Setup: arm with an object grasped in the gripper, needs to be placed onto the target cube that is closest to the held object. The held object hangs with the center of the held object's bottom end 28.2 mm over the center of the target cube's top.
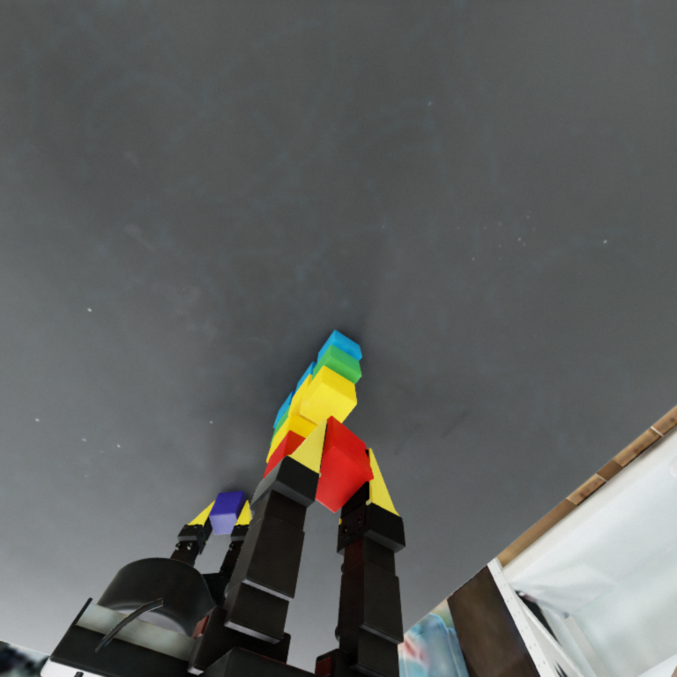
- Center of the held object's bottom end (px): (331, 444)
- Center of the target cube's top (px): (328, 408)
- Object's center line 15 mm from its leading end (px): (332, 461)
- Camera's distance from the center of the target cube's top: 20.2 cm
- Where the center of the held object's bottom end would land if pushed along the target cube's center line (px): (332, 418)
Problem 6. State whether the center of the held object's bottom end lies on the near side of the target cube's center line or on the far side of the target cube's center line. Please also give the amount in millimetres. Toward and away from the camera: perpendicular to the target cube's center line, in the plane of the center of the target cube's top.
7.6 mm to the far side
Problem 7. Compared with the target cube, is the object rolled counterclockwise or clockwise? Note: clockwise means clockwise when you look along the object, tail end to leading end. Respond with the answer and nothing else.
Clockwise
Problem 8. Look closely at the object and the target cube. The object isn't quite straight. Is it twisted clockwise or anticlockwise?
clockwise
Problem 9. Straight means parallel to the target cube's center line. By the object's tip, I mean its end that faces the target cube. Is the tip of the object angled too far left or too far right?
Too far left
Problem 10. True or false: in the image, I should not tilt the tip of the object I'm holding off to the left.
True
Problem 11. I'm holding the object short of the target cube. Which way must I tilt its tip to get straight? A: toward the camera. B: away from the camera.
A
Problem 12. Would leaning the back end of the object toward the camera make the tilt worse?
Yes
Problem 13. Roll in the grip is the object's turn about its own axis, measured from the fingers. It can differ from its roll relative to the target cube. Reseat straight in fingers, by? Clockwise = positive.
-10°
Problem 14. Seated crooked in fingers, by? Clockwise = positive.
+10°
